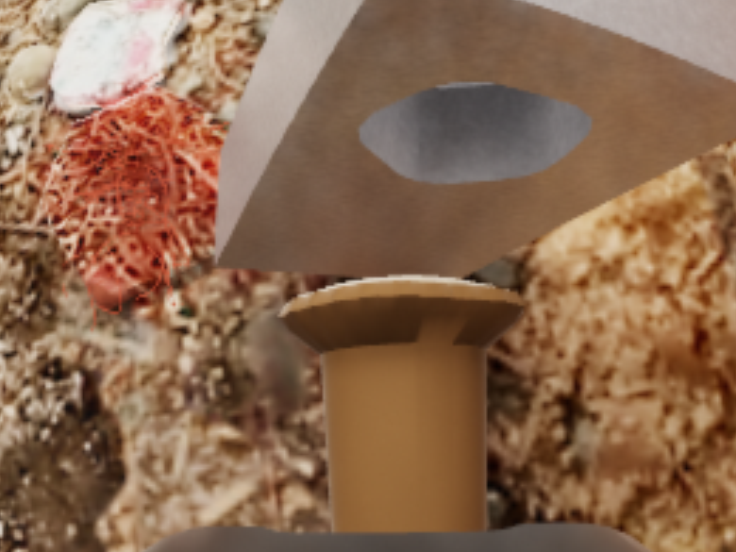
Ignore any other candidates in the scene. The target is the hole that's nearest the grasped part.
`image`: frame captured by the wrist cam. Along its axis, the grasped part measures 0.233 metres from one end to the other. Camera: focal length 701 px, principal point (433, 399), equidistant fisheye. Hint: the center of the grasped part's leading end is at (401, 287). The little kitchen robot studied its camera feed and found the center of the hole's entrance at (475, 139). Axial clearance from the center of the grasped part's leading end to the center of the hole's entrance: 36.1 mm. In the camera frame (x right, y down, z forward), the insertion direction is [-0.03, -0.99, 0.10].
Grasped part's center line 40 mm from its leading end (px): (407, 469)
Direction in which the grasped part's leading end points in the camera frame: [-0.04, -1.00, 0.04]
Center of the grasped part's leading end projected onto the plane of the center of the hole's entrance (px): (397, 141)
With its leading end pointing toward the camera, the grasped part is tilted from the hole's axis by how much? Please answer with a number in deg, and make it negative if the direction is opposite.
3
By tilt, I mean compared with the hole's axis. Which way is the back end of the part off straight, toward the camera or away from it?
Away from the camera, by 3°.
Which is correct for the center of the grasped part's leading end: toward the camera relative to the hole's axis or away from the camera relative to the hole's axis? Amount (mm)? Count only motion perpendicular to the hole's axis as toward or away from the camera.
Toward, 0.9 mm
